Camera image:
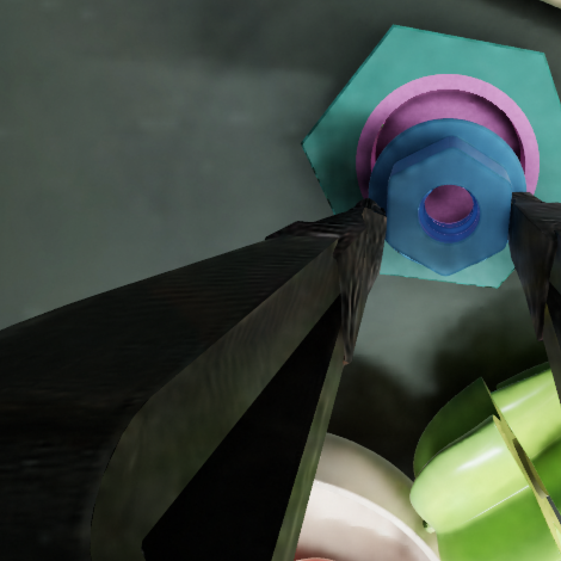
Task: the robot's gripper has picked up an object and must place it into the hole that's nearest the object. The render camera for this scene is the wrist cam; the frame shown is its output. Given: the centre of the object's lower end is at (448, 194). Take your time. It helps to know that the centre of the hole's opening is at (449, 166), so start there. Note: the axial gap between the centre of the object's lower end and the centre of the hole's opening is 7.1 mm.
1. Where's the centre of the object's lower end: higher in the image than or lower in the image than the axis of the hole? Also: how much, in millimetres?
lower, 4.6 mm

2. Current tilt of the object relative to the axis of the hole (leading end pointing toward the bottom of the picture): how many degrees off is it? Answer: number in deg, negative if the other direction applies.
-1

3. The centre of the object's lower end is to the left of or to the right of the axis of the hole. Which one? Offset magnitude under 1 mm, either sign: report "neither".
neither

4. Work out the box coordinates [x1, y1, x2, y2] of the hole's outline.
[371, 89, 525, 238]

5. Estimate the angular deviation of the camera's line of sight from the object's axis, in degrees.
18 degrees

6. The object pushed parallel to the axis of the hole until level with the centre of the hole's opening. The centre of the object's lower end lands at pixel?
(448, 185)

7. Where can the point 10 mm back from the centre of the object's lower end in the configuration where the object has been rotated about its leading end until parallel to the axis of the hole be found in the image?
(449, 208)
